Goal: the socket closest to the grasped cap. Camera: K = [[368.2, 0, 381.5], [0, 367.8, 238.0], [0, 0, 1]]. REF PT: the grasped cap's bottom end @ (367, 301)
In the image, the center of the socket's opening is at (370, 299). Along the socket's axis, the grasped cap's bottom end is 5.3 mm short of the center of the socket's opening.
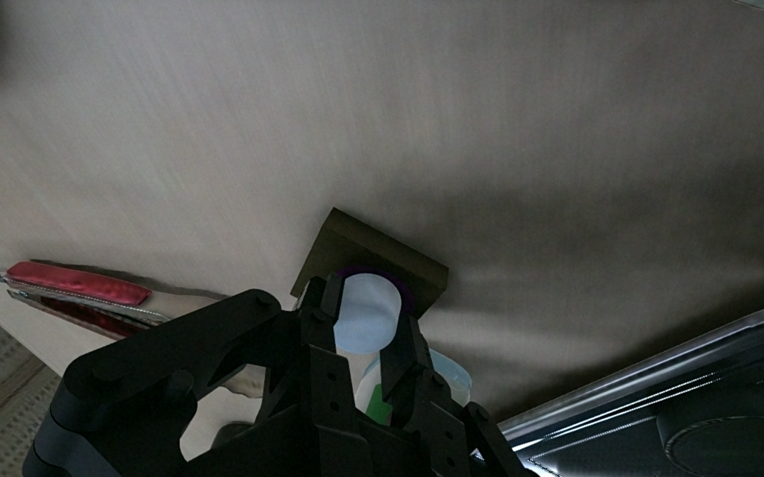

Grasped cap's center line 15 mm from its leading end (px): (364, 322)

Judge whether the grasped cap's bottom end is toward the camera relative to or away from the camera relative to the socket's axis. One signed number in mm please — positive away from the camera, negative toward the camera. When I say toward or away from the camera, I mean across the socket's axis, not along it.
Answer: -4.1
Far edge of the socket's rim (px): (362, 320)
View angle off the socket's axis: 48°
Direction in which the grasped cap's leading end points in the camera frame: [0.06, -0.46, 0.89]
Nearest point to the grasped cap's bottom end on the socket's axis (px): (367, 307)
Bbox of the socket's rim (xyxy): [335, 272, 405, 323]

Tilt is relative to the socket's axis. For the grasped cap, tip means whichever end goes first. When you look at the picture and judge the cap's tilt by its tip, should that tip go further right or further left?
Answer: The tip should go further right.

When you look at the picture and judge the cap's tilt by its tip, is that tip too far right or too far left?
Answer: The tip is too far left.

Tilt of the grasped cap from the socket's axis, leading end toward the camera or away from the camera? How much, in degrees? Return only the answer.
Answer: 12° away
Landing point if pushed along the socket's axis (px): (370, 293)
